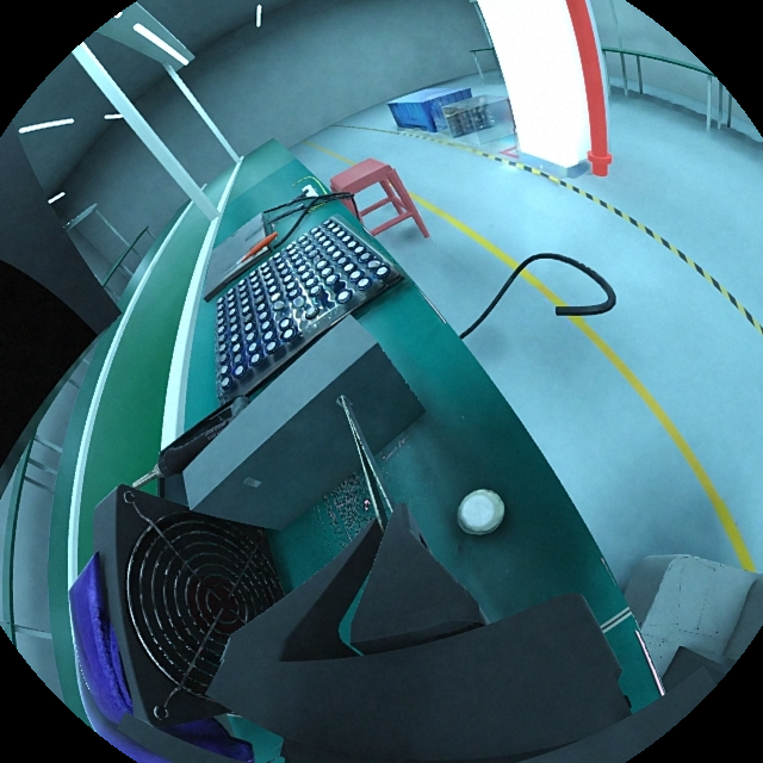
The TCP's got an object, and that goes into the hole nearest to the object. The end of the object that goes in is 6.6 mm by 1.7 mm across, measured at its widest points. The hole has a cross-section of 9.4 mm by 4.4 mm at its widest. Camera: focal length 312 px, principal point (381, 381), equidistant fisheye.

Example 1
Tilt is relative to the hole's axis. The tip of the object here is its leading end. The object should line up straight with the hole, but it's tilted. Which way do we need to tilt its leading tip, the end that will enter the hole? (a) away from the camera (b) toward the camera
a
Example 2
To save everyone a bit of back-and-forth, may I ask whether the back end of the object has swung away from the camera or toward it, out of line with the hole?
Away
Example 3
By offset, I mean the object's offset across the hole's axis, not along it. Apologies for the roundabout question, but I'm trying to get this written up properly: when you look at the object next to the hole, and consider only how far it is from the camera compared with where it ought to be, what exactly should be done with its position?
Move it farther from the camera
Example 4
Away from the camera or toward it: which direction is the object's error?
Toward the camera.
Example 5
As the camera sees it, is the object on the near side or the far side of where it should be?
the near side
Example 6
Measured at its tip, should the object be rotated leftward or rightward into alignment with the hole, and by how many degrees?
Leftward, 13°
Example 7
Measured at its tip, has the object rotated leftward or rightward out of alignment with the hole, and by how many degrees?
Rightward, 13°
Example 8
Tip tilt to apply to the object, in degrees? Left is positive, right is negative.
+13°
